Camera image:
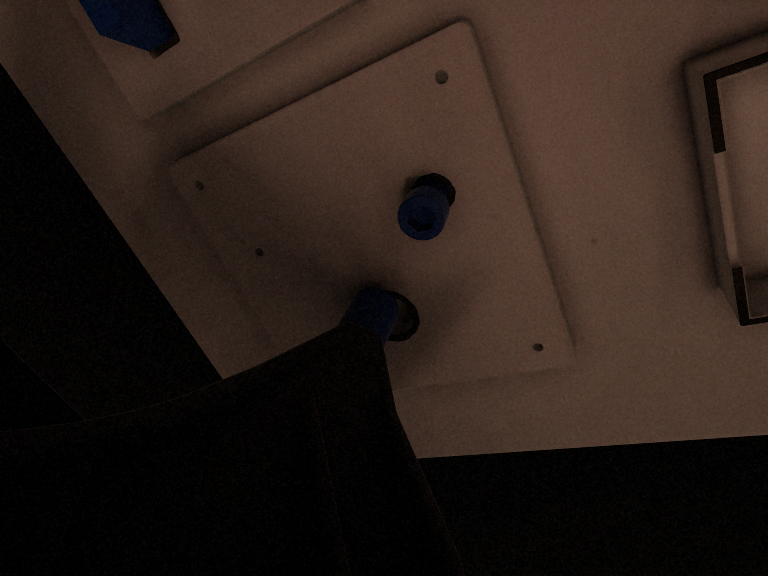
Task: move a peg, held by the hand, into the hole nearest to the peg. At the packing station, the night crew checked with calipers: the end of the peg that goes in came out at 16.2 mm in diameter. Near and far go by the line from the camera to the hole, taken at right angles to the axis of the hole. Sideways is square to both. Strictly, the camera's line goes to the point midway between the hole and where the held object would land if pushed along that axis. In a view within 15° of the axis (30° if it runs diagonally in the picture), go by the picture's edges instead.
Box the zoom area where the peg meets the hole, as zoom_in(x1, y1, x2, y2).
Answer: zoom_in(310, 210, 450, 350)
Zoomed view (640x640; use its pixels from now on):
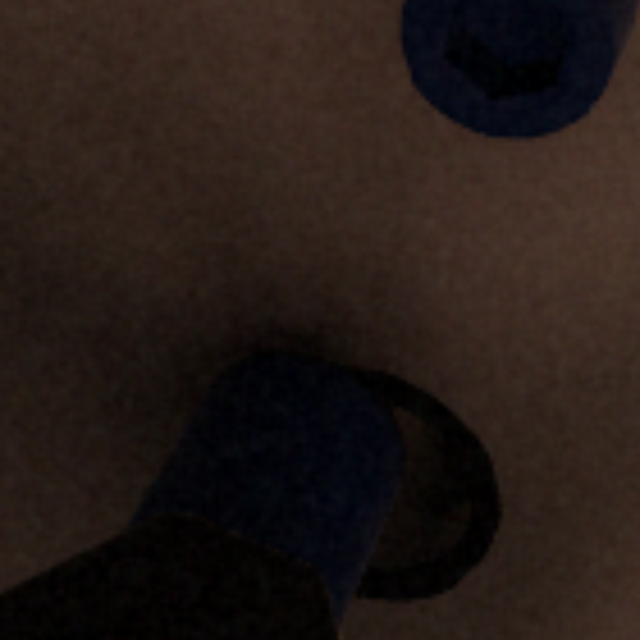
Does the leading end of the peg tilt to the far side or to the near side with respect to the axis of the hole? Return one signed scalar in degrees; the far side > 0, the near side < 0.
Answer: 0.7
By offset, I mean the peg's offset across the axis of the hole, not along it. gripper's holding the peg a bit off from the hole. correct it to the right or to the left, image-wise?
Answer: to the right
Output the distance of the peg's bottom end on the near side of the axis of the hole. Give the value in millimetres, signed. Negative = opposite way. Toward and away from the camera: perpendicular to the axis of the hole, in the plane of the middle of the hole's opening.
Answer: 5.2
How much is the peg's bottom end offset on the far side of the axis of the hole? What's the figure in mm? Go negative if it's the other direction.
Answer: -5.2
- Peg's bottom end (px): (302, 440)
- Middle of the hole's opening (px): (364, 487)
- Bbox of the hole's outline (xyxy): [260, 394, 471, 576]
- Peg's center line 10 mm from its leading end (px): (263, 516)
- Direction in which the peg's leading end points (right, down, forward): [0.27, -0.51, 0.82]
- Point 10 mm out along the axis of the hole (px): (327, 563)
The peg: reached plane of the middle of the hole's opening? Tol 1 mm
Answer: No
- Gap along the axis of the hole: 4.9 mm
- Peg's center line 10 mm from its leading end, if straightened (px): (261, 517)
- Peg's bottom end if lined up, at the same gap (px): (346, 523)
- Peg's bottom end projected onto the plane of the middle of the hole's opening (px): (321, 406)
